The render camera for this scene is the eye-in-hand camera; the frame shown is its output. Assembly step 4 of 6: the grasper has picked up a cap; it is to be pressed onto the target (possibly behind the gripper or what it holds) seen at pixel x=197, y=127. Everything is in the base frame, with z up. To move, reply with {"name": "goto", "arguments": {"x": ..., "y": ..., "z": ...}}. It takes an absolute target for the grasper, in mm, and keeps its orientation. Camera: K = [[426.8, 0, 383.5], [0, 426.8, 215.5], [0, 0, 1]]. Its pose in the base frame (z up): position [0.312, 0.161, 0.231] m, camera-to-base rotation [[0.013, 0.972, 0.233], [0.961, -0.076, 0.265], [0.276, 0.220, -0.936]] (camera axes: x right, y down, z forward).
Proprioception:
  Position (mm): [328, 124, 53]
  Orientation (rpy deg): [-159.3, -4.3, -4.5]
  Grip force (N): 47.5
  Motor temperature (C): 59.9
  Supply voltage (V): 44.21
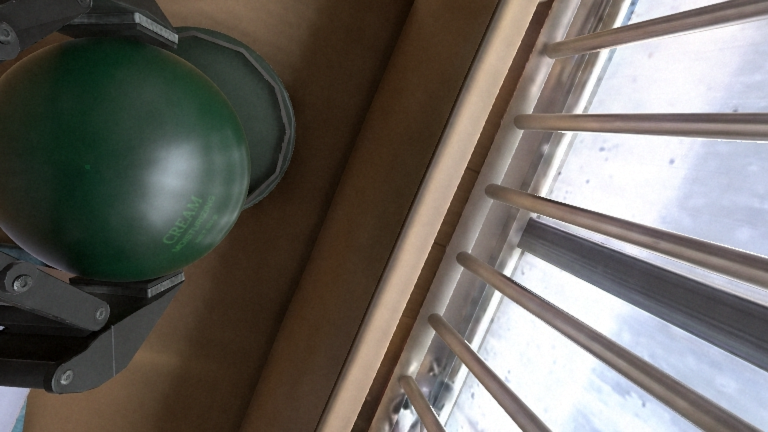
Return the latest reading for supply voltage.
44.21 V
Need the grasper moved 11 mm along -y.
{"name": "goto", "arguments": {"x": 328, "y": 113, "z": 53}}
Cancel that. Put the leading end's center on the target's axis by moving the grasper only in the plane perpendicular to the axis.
{"name": "goto", "arguments": {"x": 318, "y": 143, "z": 53}}
